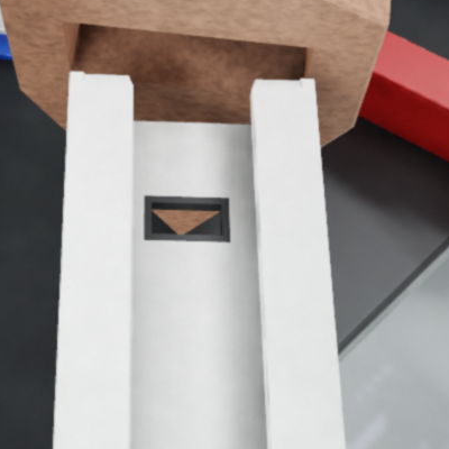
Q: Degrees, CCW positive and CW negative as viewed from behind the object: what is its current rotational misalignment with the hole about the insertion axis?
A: -3°
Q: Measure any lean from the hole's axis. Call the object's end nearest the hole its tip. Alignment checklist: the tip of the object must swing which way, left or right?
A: right
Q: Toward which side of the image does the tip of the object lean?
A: Left
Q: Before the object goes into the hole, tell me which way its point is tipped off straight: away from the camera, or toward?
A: Away
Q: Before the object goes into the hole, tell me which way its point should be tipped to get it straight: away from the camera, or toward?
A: Toward
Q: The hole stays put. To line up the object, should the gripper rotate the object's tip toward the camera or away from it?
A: Rotate the tip 7° toward the camera.
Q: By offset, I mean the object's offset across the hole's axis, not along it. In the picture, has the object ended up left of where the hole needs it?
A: No
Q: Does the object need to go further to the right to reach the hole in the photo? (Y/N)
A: N
